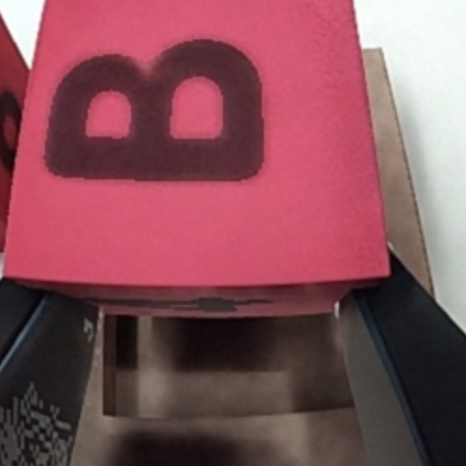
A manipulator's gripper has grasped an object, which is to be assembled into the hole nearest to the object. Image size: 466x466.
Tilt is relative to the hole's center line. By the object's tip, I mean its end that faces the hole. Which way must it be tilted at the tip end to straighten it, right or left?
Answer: left
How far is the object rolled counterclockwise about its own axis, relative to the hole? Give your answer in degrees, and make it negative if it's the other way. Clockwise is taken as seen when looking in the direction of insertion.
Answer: -2
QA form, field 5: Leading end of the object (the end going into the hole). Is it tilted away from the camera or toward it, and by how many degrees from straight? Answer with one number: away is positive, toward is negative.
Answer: 6°
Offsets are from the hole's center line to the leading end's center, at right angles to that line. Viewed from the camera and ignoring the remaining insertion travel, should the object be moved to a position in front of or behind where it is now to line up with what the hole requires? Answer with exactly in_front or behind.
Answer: in_front
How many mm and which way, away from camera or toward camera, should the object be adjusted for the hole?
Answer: 18.4 mm toward the camera.
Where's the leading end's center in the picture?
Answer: (221, 203)
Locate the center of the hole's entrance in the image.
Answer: (233, 290)
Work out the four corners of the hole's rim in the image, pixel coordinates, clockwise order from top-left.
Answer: (110, 180), (348, 165), (383, 402), (102, 416)
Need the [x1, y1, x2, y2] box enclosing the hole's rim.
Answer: [102, 165, 383, 416]
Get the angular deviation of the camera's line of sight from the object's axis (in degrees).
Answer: 16 deg
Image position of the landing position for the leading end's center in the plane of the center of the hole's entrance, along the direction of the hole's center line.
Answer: (223, 212)
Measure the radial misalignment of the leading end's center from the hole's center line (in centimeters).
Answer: 1.86 cm
